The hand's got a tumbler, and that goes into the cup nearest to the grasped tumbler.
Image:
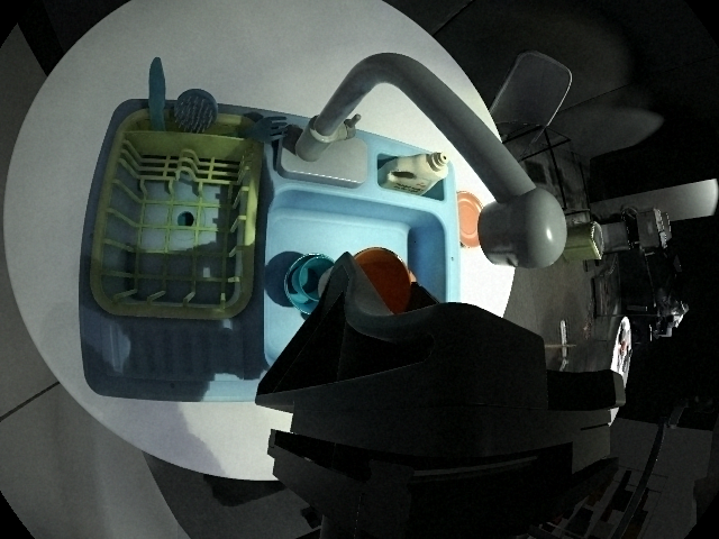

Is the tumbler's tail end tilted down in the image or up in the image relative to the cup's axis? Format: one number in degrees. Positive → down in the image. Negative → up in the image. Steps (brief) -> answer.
Leading end at x=339, y=288
50 mm back along its center line: x=377, y=287
If it were straight, that would be at x=376, y=288
The difference has a component of 1.1 px up in the image
At about 1.96 px/mm, that's 1.1 / 1.96 = 0.6 mm
Its tail end leans asin(0.6 / 50) = 1° that way, so its leading end points down in the image
Answer: -1
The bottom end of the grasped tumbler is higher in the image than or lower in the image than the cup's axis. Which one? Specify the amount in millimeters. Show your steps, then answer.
Leading end at x=339, y=288, cup at x=320, y=278
Gap along the axis ≈ 67.6 mm
Pushed straight in, it lands at x=309, y=288
Its miss has a component of 9.3 px down in the image
Scale that way ≈ 1.13 px/mm
Offset = 9.3 / 1.13 = 8.2 mm
Answer: lower, 8.2 mm
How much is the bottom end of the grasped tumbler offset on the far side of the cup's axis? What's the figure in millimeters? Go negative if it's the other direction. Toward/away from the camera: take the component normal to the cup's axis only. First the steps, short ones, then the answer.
Leading end at x=339, y=288, cup at x=320, y=278
Gap along the axis ≈ 67.6 mm
Pushed straight in, it lands at x=309, y=288
Its miss has a component of 11.7 px towards the camera
Scale that way ≈ 1.07 px/mm
Offset = 11.7 / 1.07 = 10.9 mm
Answer: -10.9
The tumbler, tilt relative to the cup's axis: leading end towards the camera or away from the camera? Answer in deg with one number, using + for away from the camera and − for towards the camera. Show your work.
Leading end at x=339, y=288
50 mm back along its center line: x=377, y=287
If it were straight, that would be at x=376, y=288
The difference has a component of 0.8 px away from the camera
At about 1.7 px/mm, that's 0.8 / 1.7 = 0.5 mm
Its tail end leans asin(0.5 / 50) = 1° that way, so its leading end points towards the camera
Answer: -1
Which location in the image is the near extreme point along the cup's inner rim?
x=300, y=279
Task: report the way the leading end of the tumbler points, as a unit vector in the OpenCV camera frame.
[-0.45, 0.07, 0.89]
